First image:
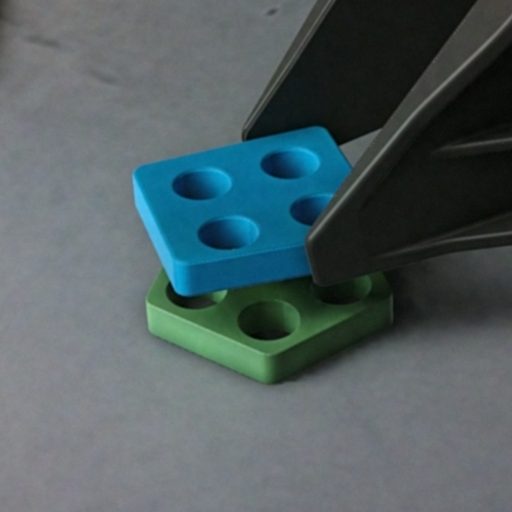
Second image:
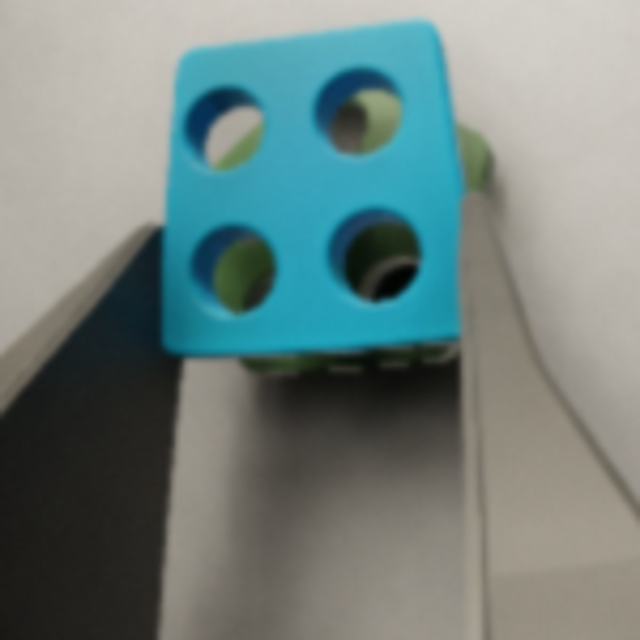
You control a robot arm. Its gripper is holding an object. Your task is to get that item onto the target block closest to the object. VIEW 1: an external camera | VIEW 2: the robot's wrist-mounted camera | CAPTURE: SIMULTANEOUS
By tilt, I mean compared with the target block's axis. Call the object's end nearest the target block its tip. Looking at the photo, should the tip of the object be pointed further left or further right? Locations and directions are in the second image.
It should be pointed further right.
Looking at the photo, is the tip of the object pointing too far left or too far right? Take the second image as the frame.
It's pointing too far left.
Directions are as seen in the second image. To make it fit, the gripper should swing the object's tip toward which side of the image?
Right
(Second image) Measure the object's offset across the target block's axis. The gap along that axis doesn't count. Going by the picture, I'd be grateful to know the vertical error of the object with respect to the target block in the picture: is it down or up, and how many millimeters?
Up, 2 mm
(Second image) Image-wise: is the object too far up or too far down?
Too far up
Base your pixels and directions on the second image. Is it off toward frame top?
Yes
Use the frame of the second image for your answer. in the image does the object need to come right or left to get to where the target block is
left
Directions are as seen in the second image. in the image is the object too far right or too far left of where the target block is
too far right
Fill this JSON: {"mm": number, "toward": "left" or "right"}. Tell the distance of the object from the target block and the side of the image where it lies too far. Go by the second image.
{"mm": 2, "toward": "right"}
